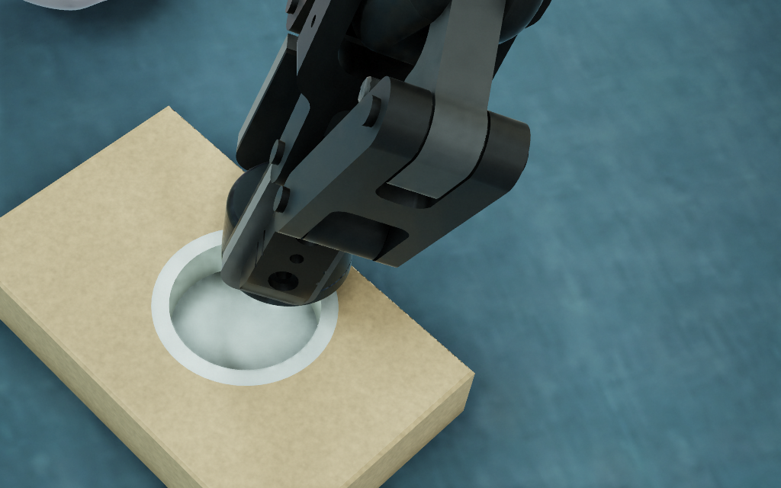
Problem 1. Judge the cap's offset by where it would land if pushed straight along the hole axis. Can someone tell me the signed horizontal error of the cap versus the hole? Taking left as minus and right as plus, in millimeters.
+8.8 mm
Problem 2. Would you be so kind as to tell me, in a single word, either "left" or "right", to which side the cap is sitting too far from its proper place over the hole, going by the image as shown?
right
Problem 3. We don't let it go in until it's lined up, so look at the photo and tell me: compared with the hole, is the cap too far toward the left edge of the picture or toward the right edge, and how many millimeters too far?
Toward the right edge, 8.8 mm
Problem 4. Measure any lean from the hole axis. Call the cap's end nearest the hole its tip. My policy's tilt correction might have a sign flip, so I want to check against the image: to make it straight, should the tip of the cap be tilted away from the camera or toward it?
The tip should be tilted away from the camera.
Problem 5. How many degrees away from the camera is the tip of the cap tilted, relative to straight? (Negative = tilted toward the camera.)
-6.2°
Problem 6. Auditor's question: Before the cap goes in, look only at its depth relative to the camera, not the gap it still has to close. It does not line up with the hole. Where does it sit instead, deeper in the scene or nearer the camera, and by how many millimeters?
Deeper in the scene, 12.0 mm
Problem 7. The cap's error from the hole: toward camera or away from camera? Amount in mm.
Away from camera, 12.0 mm.
